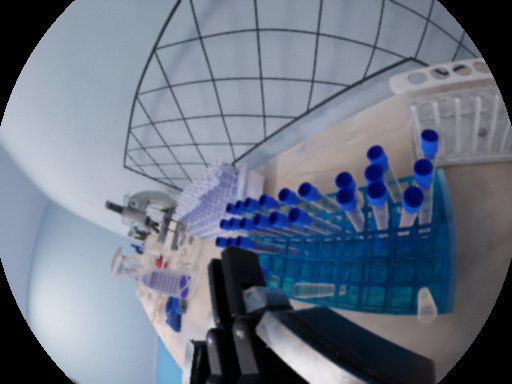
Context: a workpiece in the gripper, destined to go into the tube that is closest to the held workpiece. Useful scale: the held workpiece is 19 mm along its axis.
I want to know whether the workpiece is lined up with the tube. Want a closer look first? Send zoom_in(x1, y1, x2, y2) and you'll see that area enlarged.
zoom_in(240, 220, 340, 320)
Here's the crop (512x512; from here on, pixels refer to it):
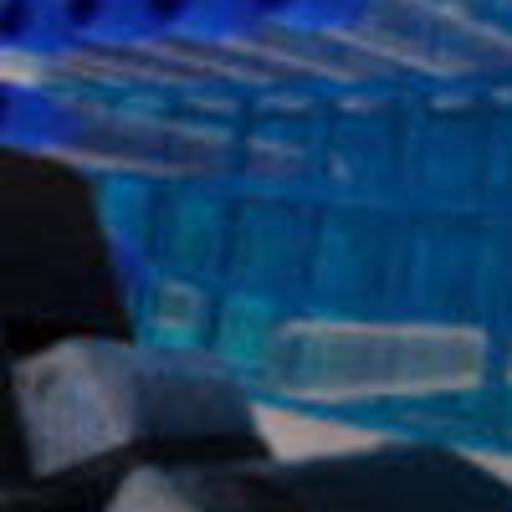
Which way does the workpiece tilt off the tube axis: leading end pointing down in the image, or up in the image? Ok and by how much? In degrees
Unclear from this view: somewhere between 1° up and 29° down. A closer look or another angle would help.
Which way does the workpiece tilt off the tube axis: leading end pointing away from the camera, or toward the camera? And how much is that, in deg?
Unclear from this view: probably between 13° toward and 17° away. A closer look or another angle would help.
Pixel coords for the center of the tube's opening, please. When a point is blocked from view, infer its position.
(294, 360)
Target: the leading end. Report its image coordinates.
(116, 279)
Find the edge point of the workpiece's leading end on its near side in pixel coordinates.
(142, 279)
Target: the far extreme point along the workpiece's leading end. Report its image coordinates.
(92, 278)
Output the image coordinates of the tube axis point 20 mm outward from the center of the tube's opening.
(203, 359)
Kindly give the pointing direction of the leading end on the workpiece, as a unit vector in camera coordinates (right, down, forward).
[0.78, 0.53, 0.35]
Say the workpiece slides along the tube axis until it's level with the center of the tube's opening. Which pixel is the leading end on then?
(285, 298)
